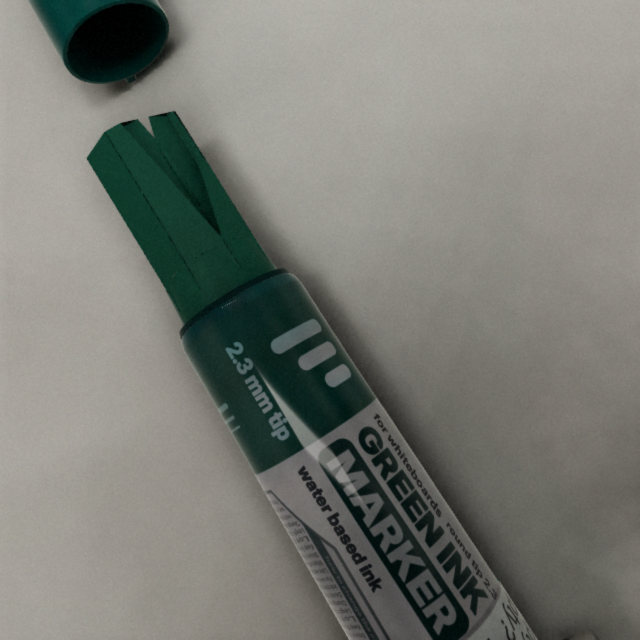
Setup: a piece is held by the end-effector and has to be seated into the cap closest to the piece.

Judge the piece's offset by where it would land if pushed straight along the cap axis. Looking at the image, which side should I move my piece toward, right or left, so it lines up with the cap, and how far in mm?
Right, 5.2 mm
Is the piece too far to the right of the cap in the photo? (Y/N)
N
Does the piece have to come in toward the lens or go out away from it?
out
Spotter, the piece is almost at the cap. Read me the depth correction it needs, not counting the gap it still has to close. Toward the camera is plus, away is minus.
-2.9 mm
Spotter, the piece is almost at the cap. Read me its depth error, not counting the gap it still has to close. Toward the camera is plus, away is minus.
+2.9 mm
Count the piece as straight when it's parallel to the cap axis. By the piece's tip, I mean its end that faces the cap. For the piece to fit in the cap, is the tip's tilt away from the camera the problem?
No
